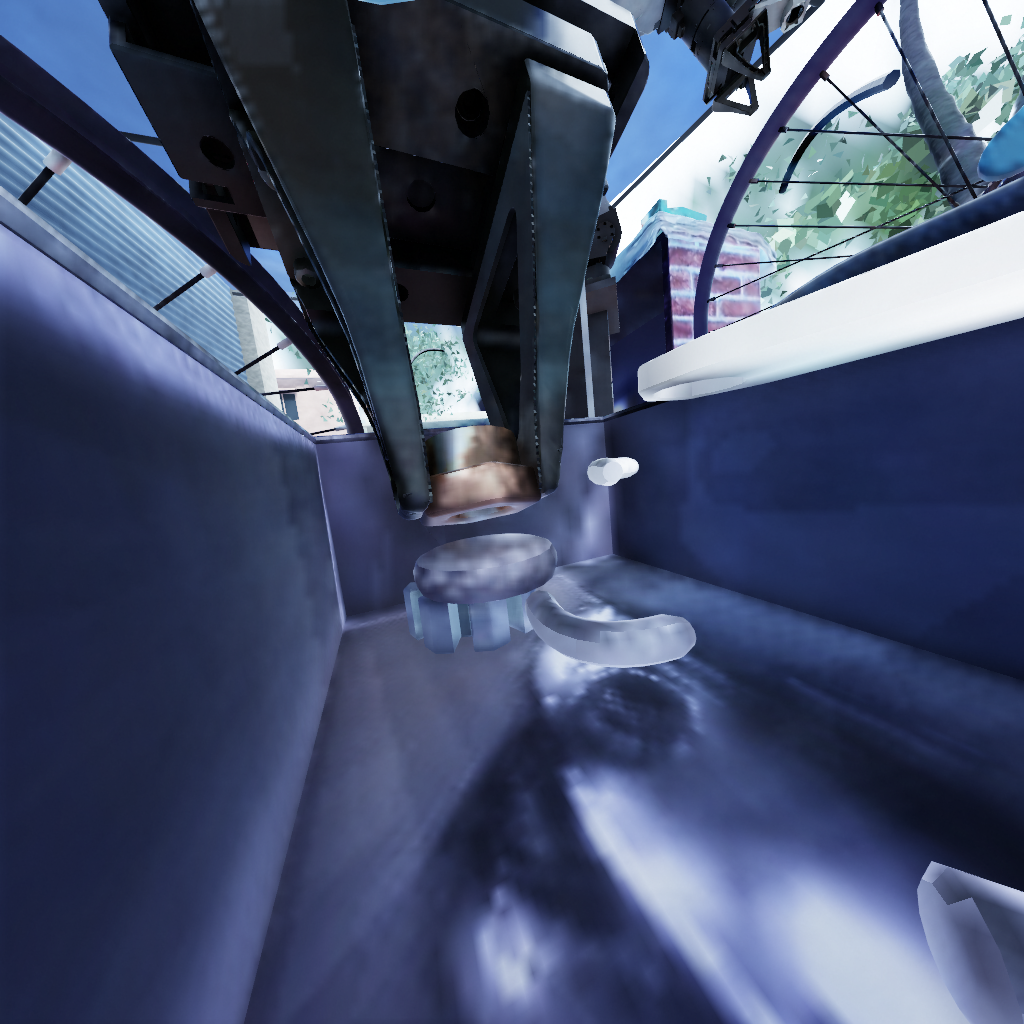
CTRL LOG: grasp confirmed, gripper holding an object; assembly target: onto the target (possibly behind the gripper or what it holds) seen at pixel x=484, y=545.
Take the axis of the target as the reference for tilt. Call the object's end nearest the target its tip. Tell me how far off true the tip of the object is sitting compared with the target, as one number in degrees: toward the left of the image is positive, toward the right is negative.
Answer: -4°
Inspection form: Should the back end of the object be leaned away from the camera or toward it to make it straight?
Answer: The back end should be leaned 14° toward the camera.
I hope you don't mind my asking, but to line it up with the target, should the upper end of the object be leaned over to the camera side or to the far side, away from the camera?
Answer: Camera side
